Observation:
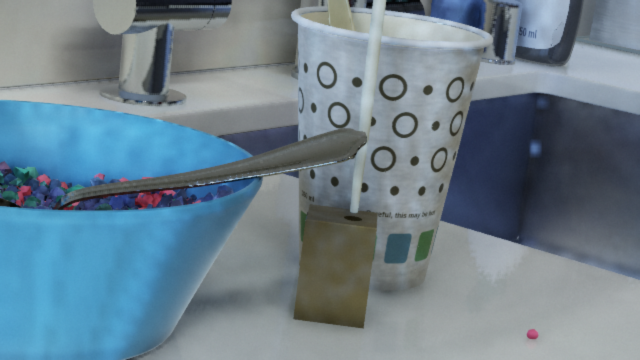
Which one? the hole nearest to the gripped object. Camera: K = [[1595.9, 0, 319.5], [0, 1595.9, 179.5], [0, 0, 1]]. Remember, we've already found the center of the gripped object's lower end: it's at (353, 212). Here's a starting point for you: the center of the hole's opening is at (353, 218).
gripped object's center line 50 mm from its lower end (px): (368, 92)
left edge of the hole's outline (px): (343, 217)
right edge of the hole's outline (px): (362, 219)
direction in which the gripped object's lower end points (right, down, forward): [-0.11, 0.97, 0.23]
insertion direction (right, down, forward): [-0.12, 0.97, 0.23]
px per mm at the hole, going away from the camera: 0.6
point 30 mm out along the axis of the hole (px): (362, 146)
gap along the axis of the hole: 2.2 mm
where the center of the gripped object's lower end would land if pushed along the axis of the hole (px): (353, 217)
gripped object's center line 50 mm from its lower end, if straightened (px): (369, 92)
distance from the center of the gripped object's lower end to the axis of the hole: 1.5 mm
